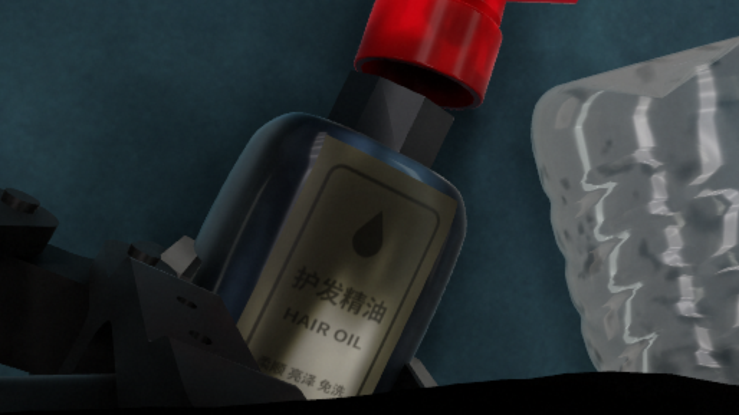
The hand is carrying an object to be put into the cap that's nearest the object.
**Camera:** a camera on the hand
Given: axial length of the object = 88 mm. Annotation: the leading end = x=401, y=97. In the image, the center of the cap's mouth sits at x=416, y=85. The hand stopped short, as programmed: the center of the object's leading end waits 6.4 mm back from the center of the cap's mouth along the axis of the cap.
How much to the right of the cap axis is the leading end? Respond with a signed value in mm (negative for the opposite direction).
-2
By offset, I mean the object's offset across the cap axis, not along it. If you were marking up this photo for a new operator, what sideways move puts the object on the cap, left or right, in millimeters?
Right, 2 mm
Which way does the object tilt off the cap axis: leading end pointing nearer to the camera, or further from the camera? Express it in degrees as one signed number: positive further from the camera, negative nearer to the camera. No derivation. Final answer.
-4
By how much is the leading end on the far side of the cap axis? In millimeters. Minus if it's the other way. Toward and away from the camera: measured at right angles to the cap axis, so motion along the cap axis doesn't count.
-9
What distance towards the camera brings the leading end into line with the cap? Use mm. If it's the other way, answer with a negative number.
-9
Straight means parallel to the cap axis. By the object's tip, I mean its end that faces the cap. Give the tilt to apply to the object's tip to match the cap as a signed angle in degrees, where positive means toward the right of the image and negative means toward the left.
-7°
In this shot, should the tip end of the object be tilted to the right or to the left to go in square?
It should be tilted to the left.
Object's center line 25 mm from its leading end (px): x=352, y=200
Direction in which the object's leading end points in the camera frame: [0.44, -0.90, 0.05]
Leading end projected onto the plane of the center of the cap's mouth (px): x=410, y=71
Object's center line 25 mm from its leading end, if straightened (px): x=366, y=205
